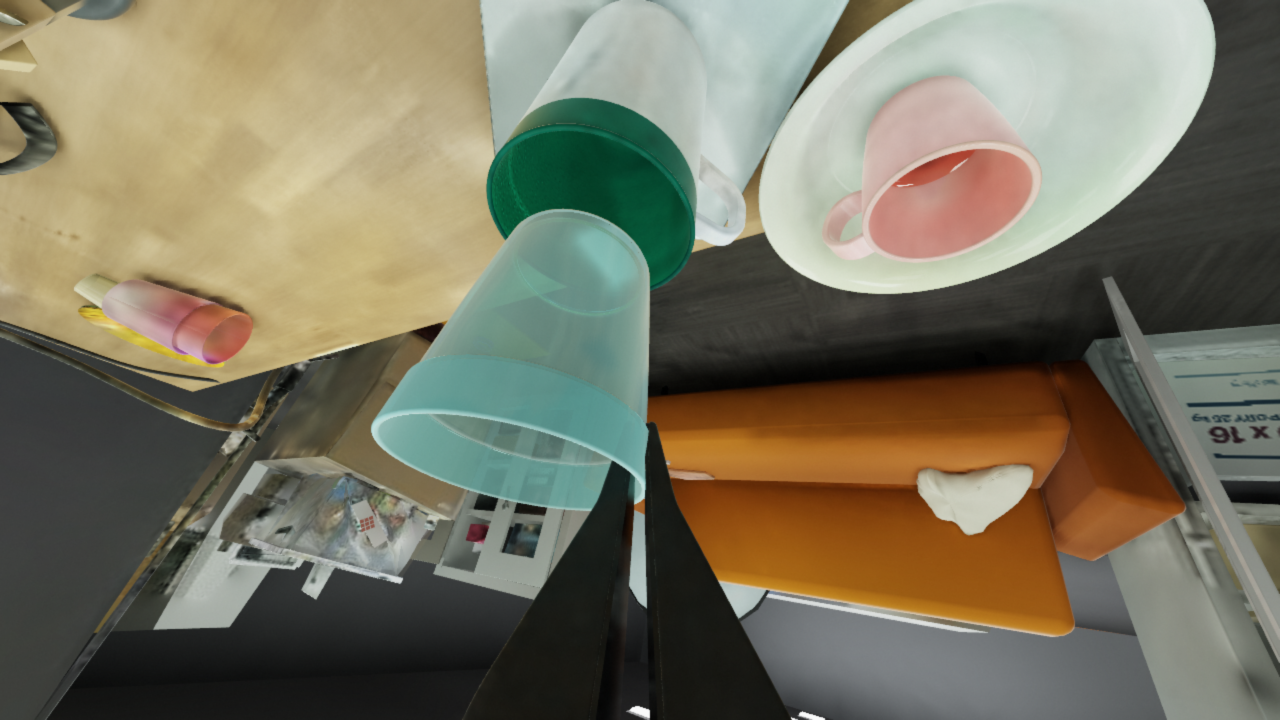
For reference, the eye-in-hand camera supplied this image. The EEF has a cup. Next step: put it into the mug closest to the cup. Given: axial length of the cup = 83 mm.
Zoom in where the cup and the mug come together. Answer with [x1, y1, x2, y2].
[310, 80, 880, 650]
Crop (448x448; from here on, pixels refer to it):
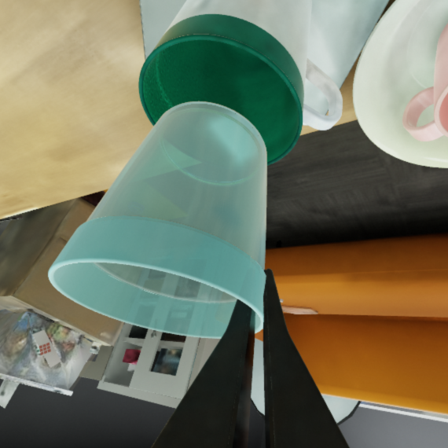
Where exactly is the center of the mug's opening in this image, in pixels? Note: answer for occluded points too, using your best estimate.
x=220, y=117
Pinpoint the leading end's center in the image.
x=212, y=147
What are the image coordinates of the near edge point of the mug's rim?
x=242, y=49
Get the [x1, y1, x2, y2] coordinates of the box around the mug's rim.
[142, 40, 298, 168]
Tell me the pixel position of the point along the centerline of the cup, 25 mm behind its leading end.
x=200, y=185
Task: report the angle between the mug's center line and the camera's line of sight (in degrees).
45°
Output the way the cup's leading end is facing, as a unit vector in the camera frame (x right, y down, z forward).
[0.14, -0.82, 0.55]
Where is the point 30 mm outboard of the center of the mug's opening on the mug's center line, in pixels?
x=203, y=168
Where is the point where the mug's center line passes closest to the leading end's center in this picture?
x=218, y=122
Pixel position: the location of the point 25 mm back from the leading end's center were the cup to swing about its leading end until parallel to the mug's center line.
x=199, y=187
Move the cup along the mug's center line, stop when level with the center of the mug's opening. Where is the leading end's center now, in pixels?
x=214, y=142
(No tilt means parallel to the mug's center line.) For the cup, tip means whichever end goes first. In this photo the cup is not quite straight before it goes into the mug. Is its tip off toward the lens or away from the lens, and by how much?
Away from the lens, 4°
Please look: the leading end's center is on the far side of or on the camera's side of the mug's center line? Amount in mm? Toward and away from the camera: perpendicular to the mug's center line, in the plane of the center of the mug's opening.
Far side, 18.0 mm
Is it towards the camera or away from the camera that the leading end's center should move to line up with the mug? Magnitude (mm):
Towards, 18.0 mm
